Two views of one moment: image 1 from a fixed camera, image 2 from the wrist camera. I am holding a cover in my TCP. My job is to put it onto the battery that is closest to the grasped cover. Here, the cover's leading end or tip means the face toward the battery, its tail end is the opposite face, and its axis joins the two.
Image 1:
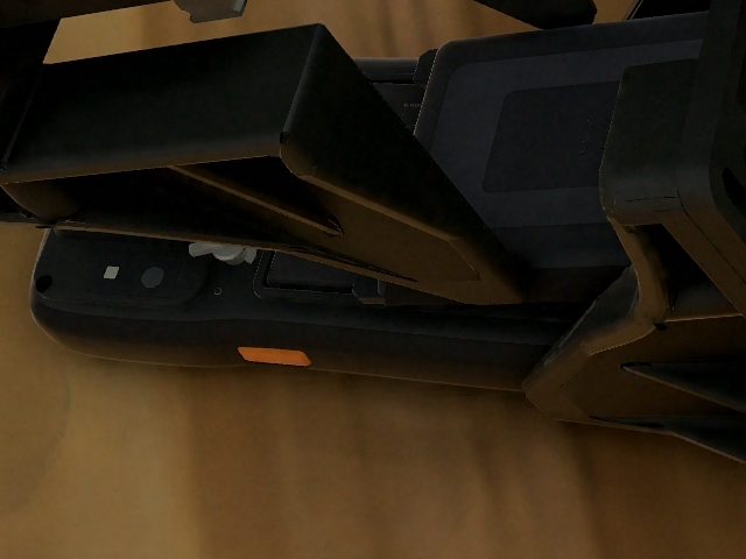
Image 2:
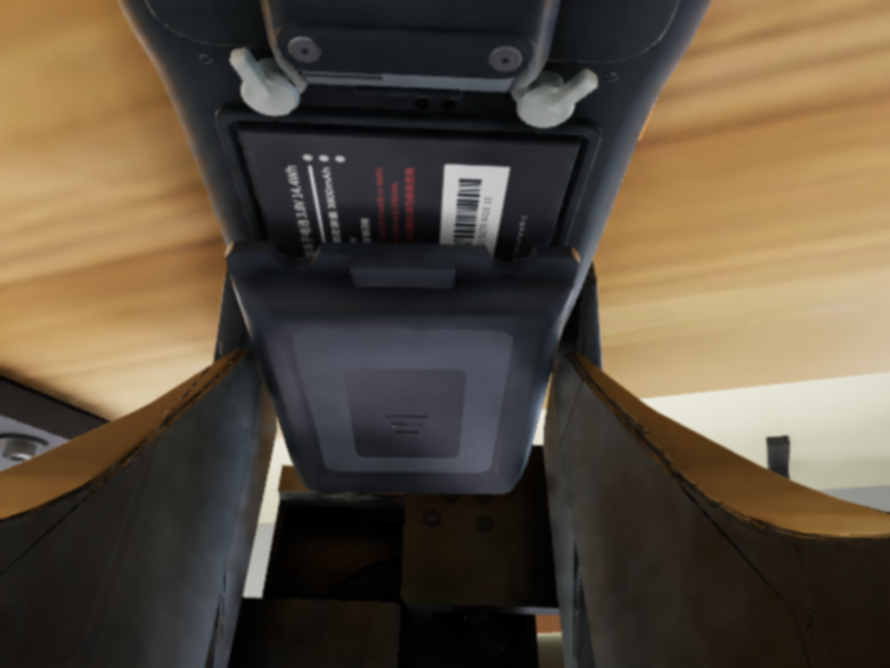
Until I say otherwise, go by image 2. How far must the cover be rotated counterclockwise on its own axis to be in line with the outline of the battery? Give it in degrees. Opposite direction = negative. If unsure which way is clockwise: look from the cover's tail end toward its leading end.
-1

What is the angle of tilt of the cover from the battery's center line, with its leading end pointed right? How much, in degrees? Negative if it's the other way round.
0

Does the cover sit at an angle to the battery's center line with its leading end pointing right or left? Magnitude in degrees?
0 deg

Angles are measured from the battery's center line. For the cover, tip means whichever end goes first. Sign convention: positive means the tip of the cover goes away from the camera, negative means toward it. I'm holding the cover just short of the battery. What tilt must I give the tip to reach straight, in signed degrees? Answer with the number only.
-9

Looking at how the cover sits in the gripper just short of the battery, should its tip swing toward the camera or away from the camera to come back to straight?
Its tip should swing 9° toward the camera.

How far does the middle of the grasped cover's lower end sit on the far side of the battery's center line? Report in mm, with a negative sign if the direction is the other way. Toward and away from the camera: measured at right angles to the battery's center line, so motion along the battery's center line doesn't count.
30

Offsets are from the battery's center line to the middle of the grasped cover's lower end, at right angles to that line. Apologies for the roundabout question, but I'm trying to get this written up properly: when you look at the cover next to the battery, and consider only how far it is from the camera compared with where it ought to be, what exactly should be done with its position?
Move it closer to the camera

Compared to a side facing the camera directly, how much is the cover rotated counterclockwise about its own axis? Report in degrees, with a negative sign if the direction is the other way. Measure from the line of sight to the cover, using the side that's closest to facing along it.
2
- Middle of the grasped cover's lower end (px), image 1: (605, 161)
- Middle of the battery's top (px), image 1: (466, 183)
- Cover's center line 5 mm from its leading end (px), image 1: (596, 145)
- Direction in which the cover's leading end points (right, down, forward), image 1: [0.44, 0.52, 0.73]
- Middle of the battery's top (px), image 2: (410, 270)
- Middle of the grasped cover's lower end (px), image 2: (407, 381)
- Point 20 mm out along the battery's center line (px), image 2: (406, 370)
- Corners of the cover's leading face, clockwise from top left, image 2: (222, 238), (582, 244), (523, 471), (296, 468)
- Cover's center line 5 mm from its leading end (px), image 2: (407, 402)
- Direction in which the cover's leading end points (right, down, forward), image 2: [0.00, -0.82, 0.57]
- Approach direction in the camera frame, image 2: [0.02, -0.90, 0.43]
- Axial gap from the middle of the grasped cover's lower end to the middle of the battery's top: 10 mm
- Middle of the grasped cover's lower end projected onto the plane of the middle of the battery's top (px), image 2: (409, 338)
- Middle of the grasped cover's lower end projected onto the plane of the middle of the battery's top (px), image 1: (615, 192)

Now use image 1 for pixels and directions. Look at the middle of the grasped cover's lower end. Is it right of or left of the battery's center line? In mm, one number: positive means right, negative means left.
26

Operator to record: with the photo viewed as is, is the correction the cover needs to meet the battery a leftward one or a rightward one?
Leftward

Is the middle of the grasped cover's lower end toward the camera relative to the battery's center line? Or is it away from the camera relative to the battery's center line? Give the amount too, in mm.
Toward, 15 mm

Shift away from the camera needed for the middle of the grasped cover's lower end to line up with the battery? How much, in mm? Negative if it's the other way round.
15
